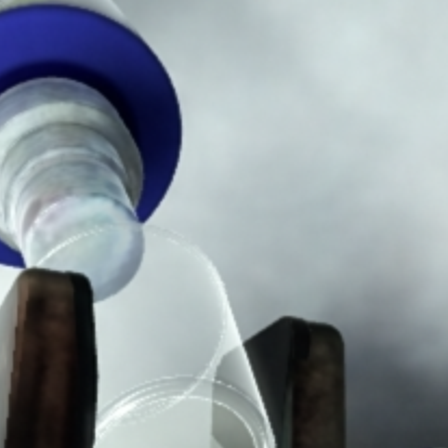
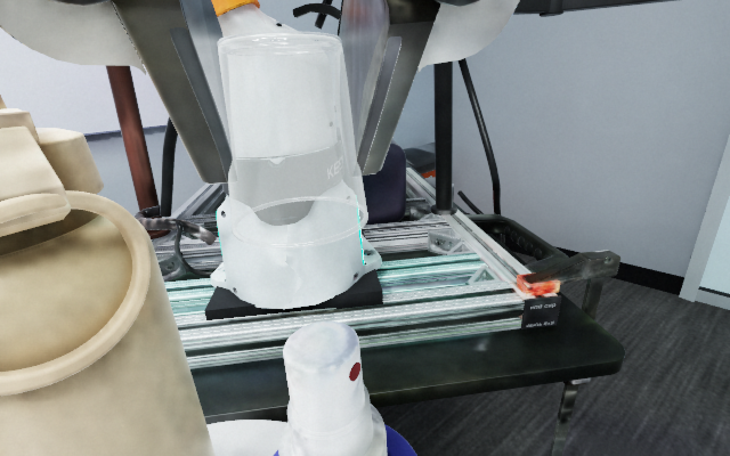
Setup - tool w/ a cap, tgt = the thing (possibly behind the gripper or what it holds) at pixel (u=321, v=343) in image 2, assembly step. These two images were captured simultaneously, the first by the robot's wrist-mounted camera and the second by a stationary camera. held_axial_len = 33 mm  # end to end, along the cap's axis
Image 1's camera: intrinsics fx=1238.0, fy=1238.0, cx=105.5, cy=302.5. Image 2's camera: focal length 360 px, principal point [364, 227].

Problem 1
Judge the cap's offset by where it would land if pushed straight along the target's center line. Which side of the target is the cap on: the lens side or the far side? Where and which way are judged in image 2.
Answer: the far side
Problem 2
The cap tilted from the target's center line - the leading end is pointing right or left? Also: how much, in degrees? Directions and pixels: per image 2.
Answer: 0 deg
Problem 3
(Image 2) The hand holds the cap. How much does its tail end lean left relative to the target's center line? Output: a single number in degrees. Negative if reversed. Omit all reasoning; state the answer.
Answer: 0
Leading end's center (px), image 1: [118, 325]
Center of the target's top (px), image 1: [85, 252]
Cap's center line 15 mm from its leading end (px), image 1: [141, 385]
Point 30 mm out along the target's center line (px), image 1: [120, 344]
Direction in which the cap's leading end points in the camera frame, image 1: [-0.16, -0.42, 0.89]
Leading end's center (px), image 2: [301, 220]
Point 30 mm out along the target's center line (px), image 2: [306, 221]
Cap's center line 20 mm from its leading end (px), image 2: [290, 119]
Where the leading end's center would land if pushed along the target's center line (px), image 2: [316, 337]
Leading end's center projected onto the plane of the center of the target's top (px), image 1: [83, 237]
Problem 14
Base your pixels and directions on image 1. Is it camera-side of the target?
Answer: Yes.
